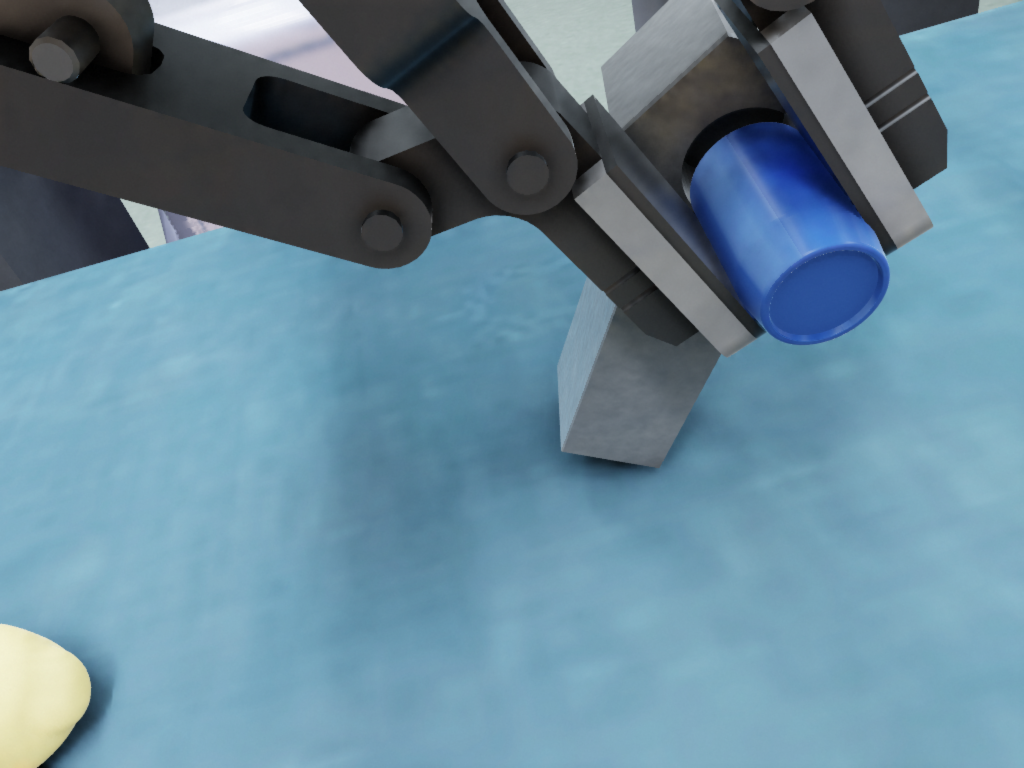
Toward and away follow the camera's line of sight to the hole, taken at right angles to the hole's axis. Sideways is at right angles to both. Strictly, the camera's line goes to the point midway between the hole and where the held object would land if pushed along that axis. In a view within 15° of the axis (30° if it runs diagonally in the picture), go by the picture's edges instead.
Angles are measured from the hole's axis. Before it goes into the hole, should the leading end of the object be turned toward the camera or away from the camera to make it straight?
away
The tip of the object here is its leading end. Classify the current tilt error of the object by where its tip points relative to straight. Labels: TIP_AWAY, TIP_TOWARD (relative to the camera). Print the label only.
TIP_TOWARD
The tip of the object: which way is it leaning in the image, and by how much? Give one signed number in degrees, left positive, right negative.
6°
